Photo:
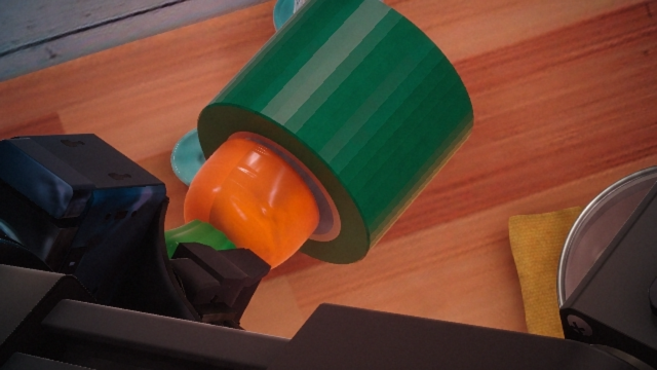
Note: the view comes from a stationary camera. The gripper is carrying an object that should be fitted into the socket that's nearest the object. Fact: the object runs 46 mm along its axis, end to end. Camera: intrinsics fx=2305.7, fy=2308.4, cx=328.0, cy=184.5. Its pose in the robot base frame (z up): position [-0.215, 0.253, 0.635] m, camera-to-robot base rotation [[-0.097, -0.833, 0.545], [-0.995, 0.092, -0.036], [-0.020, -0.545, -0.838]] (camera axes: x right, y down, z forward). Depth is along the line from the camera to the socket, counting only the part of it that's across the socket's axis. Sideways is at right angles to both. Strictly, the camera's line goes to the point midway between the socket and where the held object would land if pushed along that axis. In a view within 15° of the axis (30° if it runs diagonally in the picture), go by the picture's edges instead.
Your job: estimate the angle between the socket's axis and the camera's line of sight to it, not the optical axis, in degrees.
65.7

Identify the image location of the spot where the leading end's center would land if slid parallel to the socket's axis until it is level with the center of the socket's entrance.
[271, 181]

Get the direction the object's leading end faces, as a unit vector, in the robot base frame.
[0.75, -0.66, -0.04]

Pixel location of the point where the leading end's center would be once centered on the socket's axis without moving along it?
[278, 189]

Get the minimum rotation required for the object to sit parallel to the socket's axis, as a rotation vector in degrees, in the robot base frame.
[-2, -2, -1]

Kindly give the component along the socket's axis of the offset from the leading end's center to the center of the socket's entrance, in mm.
1.3

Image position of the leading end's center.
[269, 184]

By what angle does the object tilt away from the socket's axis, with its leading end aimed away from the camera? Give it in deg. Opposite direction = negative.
2.6

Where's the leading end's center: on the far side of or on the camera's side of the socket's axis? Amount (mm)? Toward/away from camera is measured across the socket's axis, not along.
1.7 mm to the far side

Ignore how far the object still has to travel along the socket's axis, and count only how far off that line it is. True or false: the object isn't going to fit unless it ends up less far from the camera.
True

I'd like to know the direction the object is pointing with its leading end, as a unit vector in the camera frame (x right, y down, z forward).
[0.59, -0.66, 0.46]
